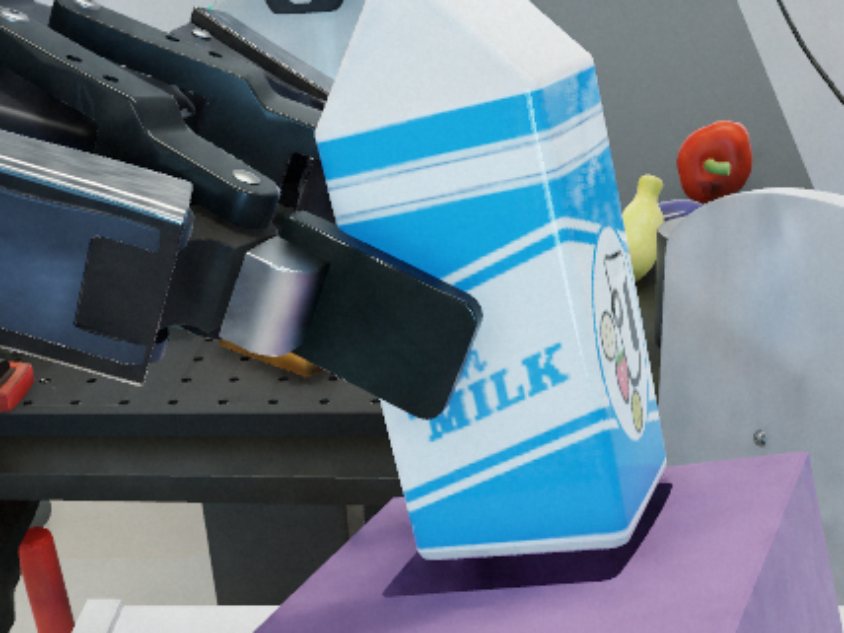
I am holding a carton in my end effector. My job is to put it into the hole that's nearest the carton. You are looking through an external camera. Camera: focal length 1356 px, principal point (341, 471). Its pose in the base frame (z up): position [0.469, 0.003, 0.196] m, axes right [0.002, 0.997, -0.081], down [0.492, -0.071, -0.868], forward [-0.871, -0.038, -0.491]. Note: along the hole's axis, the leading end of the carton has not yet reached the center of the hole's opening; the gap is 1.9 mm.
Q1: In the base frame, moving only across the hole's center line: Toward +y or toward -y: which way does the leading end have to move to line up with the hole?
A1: -y
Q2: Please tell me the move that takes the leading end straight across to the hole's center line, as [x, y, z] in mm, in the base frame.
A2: [4.5, -4.0, 0.2]
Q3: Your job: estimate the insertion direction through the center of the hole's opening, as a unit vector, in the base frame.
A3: [0.23, 0.19, -0.95]
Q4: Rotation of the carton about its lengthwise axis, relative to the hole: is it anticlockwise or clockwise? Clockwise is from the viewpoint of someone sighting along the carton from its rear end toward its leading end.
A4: Anticlockwise
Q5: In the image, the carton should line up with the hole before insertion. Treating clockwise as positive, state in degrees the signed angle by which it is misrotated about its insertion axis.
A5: -2.4°
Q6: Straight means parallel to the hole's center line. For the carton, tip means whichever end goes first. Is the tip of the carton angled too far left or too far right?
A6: Too far left
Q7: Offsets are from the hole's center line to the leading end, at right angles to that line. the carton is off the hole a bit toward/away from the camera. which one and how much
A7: away, 4.6 mm
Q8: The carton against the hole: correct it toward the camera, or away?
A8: toward the camera
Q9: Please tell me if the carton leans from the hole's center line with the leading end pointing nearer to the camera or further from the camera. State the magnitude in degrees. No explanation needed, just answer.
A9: Further, 1.4°
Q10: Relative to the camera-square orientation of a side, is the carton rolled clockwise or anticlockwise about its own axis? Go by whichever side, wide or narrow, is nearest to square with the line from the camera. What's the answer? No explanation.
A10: Clockwise
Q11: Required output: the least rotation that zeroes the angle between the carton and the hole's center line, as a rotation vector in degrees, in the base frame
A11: [2, -1, 0]
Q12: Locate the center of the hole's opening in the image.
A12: (531, 537)
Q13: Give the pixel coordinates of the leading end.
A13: (547, 514)
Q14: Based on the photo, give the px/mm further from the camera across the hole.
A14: 1.9
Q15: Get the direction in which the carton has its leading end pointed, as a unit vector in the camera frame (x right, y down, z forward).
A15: [0.24, 0.93, 0.29]
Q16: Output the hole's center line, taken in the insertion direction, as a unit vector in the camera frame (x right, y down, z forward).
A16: [0.27, 0.93, 0.26]
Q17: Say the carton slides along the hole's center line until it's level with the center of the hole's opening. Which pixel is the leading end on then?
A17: (550, 524)
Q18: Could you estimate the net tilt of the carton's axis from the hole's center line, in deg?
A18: 2.3°
